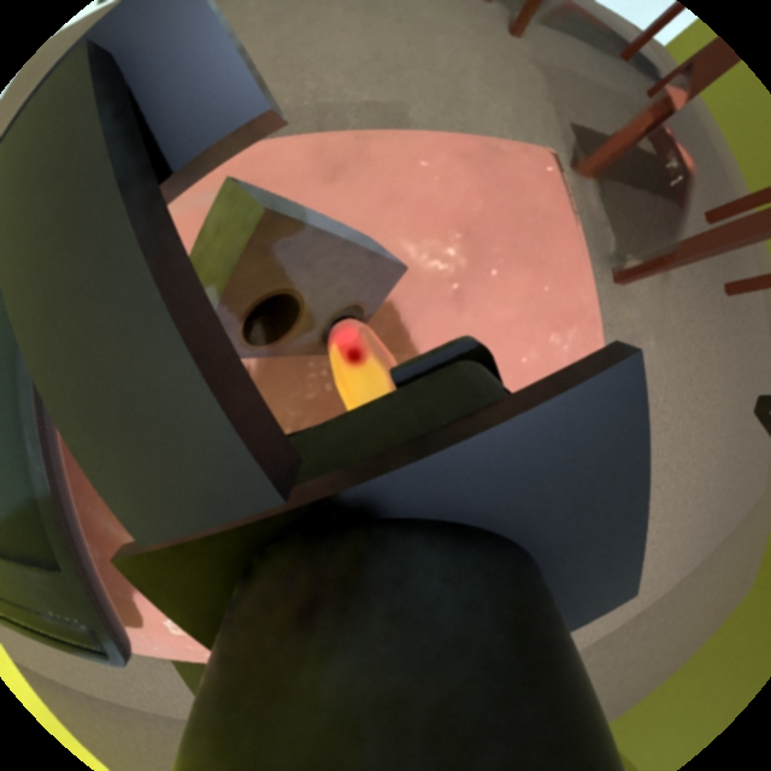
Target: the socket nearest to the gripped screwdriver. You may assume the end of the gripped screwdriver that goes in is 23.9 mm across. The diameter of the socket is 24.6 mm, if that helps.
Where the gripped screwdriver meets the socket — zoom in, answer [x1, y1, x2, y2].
[280, 280, 430, 430]
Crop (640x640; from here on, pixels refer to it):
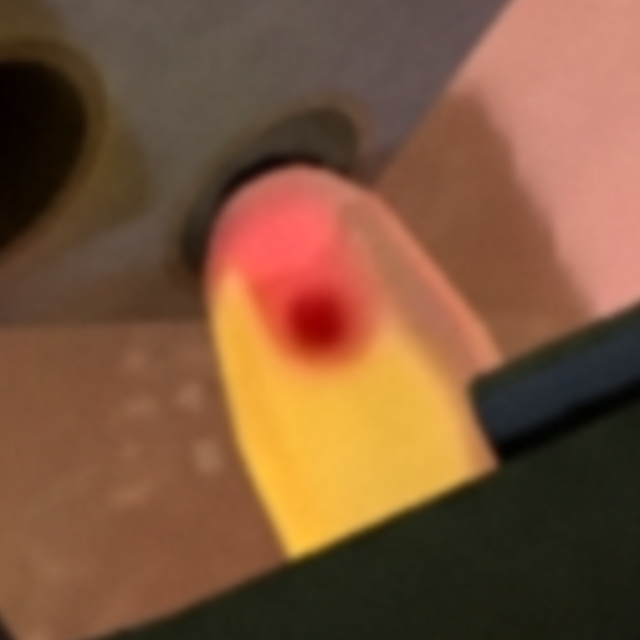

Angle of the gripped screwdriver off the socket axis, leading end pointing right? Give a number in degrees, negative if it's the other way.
16

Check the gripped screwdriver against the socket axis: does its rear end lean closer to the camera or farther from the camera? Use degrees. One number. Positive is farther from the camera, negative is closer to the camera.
5

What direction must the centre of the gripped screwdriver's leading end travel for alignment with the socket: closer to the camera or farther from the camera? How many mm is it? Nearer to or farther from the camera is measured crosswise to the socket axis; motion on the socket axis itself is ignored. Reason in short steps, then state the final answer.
Leading end at (265,186), socket at (271,197)
Gap along the axis ≈ 1.0 mm
Pushed straight in, it lands at (260,180)
Its miss has a component of 19.5 px closer to the camera
Scale that way ≈ 4.53 px/mm
Offset = 19.5 / 4.53 = 4.3 mm
Answer: farther, 4.3 mm

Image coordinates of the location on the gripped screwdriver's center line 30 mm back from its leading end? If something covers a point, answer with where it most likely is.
(384,433)

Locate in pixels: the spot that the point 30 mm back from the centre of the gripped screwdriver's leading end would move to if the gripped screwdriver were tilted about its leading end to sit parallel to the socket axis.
(447,378)

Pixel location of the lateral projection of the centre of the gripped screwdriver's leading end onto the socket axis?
(276,203)
